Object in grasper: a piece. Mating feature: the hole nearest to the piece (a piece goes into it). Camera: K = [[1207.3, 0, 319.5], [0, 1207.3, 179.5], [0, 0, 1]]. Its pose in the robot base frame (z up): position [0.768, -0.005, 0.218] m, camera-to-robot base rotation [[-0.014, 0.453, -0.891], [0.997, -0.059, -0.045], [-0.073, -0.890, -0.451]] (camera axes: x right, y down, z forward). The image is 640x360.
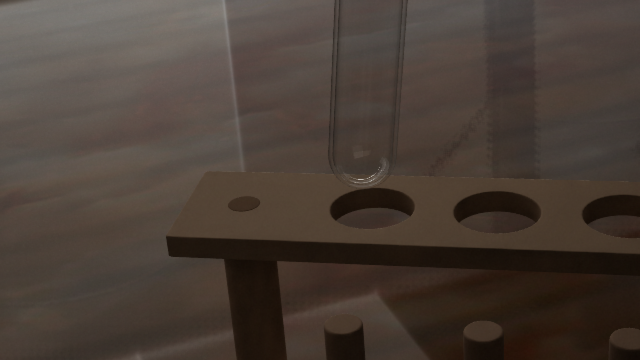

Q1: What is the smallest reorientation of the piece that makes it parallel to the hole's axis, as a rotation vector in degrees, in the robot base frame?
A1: [6, 1, 0]
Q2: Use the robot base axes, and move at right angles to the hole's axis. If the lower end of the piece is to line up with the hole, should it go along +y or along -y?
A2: +y
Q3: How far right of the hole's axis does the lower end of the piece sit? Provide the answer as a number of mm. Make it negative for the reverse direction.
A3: -2.4
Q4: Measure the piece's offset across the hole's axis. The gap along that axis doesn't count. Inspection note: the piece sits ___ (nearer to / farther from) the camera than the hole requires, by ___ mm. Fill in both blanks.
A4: Farther from, 6.1 mm
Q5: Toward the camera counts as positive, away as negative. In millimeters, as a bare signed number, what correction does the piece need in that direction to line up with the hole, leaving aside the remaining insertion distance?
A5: 6.1
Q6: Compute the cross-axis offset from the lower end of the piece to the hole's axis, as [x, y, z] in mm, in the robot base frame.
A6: [6.1, 2.4, 0.0]
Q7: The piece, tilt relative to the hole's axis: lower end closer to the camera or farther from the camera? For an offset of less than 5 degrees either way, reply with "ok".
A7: ok
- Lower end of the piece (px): (360, 185)
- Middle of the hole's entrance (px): (372, 207)
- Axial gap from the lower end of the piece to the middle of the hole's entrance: 2.8 mm
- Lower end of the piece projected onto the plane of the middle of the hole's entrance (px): (361, 196)
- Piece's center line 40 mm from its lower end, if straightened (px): (350, 25)
